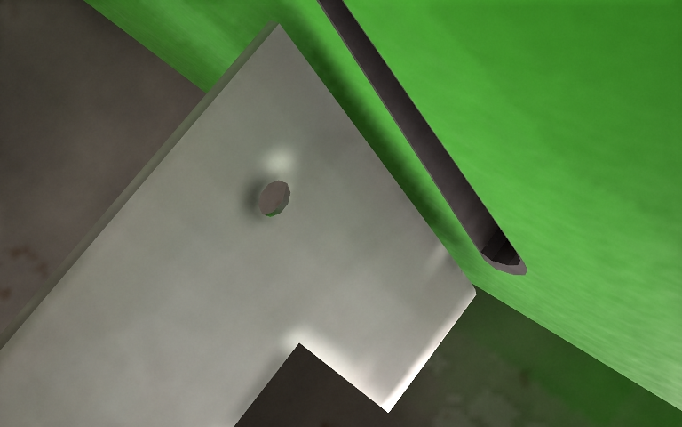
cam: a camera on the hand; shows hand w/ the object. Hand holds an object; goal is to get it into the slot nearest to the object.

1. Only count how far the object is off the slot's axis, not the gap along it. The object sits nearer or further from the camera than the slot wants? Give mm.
Further, 12 mm.
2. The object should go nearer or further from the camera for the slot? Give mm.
Nearer, 12 mm.
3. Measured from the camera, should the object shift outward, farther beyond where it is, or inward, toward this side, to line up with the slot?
Inward
